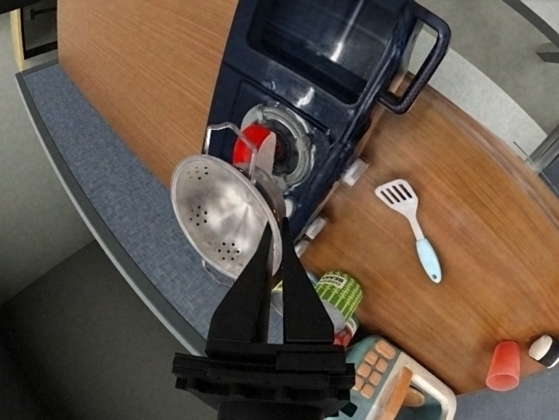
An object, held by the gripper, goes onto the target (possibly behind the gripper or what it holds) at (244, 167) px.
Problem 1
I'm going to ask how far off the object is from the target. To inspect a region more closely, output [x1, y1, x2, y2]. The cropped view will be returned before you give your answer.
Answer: [180, 100, 330, 250]
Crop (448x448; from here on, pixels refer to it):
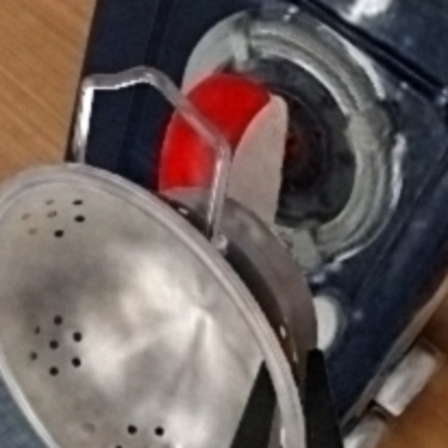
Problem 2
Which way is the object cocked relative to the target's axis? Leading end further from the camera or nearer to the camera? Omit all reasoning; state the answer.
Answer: further
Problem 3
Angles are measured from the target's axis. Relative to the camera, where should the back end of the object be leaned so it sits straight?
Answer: Away from the camera
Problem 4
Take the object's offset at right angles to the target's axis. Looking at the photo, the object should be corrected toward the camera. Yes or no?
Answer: No
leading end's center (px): (216, 298)
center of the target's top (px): (192, 202)
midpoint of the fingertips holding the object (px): (296, 367)
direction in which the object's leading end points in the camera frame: [0.53, -0.47, 0.71]
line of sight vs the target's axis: 50°
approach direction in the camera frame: [0.58, -0.48, 0.66]
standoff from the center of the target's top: 24 mm
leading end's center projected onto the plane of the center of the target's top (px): (273, 259)
